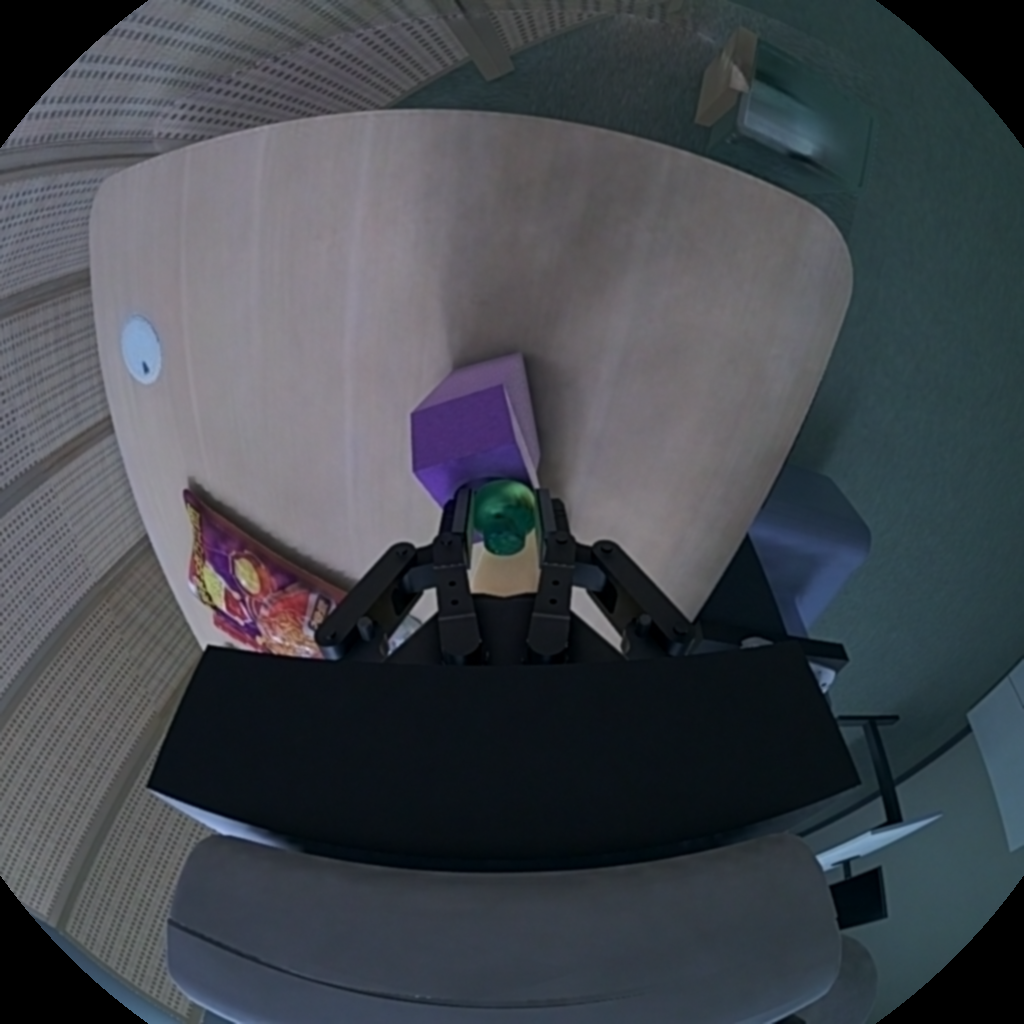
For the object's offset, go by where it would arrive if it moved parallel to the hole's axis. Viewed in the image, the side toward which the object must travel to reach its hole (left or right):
Left
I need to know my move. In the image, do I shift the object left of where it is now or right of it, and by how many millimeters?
Left of it, 9.1 mm
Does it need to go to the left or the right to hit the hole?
left
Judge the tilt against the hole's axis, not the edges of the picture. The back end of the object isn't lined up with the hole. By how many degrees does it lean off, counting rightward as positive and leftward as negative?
-7°
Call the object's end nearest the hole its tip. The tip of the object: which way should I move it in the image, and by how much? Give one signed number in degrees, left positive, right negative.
7°
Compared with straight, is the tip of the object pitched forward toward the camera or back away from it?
The tip is pitched back away from the camera.
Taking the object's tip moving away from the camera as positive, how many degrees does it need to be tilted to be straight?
-11°
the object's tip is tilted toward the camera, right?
no
